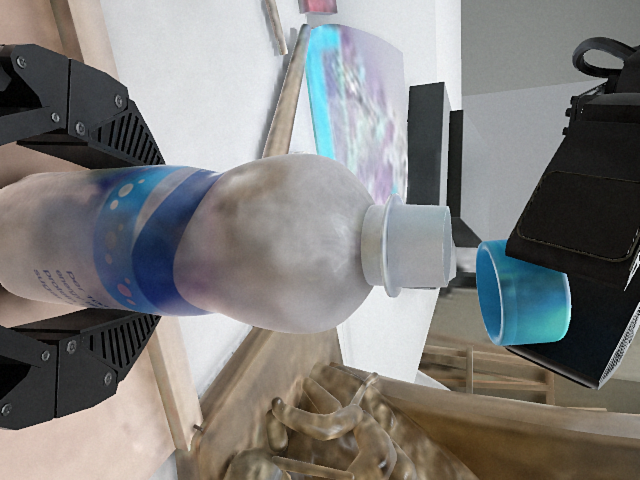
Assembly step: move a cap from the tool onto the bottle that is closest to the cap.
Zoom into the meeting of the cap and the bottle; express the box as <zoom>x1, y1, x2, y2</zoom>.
<zoom>330, 100, 640, 410</zoom>
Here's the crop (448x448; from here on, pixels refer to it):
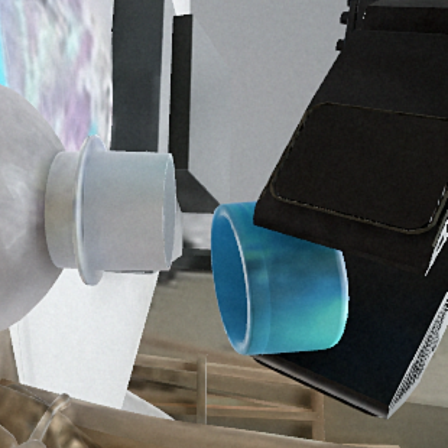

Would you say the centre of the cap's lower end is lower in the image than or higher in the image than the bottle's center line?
Lower

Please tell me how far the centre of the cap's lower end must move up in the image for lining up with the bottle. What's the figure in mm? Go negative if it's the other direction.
13.3

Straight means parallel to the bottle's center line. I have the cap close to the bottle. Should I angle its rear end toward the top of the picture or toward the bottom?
Bottom

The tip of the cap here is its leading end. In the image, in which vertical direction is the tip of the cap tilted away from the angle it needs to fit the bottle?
Down

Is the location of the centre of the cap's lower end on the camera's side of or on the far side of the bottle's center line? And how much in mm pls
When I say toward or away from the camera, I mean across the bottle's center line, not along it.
Unclear from this view: probably between 3.0 mm to the camera's side and 8.0 mm to the far side. A closer look or another angle would help.

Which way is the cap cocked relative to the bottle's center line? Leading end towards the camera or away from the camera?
Towards

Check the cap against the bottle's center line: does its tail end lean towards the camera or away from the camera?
Away

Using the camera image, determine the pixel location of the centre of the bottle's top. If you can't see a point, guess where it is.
(169, 211)

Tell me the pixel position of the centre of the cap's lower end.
(228, 278)

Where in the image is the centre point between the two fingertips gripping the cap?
(320, 313)

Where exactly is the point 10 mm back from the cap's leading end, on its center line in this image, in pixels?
(279, 274)

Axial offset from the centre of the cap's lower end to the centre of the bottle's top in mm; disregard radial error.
11.6 mm

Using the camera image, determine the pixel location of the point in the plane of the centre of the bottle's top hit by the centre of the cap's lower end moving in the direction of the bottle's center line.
(169, 274)
